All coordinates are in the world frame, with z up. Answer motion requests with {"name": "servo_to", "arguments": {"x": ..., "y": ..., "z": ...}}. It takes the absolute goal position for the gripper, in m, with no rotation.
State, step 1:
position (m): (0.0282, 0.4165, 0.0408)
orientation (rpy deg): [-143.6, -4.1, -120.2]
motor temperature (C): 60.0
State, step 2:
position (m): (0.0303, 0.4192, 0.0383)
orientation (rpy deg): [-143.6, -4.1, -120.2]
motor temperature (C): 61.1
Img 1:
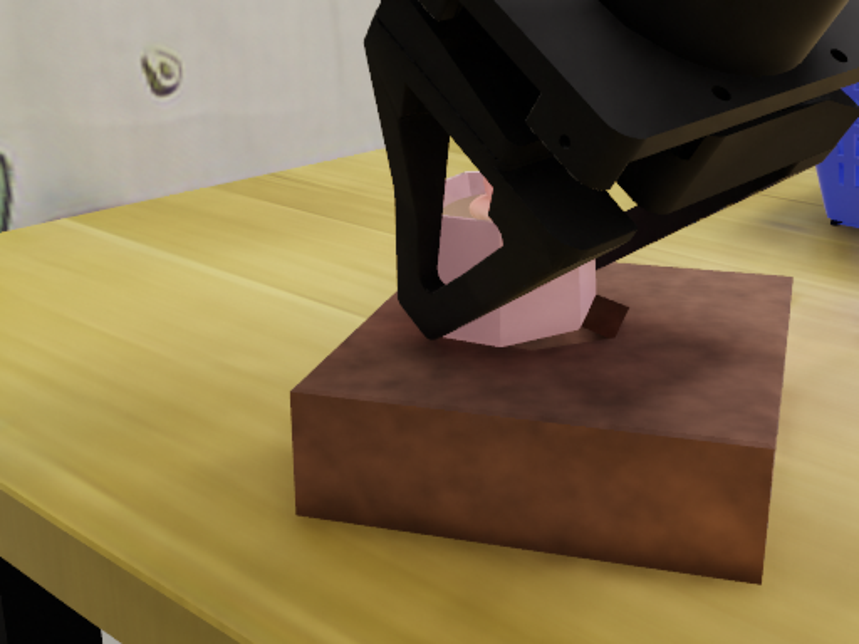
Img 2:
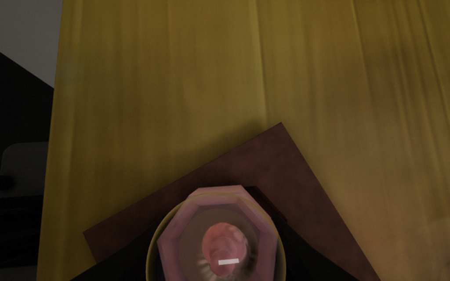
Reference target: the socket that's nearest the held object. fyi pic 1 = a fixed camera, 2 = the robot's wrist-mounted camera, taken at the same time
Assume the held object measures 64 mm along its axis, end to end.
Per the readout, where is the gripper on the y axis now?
0.4192

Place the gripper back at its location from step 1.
{"name": "servo_to", "arguments": {"x": 0.0282, "y": 0.4165, "z": 0.0408}}
